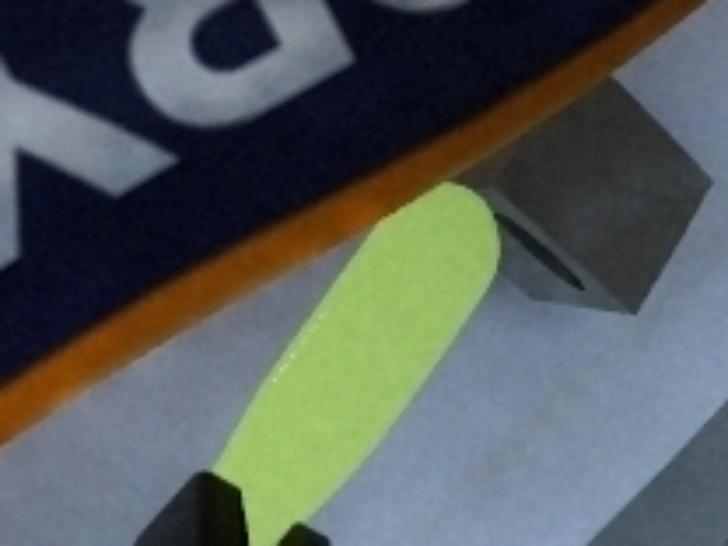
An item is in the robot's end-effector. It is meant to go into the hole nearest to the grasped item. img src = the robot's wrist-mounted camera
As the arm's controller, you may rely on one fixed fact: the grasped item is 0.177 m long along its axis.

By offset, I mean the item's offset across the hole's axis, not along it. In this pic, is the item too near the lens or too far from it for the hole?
Too near
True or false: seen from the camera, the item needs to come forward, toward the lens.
False
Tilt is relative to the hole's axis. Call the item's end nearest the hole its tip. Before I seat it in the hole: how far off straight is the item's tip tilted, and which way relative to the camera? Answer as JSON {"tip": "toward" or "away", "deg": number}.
{"tip": "toward", "deg": 4}
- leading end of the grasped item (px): (477, 195)
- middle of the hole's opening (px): (540, 252)
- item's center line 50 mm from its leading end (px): (295, 439)
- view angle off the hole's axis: 74°
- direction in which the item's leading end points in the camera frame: [0.59, -0.80, -0.11]
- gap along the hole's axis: 2.4 mm
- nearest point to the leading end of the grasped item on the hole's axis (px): (533, 263)
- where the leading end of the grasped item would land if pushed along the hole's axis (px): (485, 184)
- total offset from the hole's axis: 20.7 mm
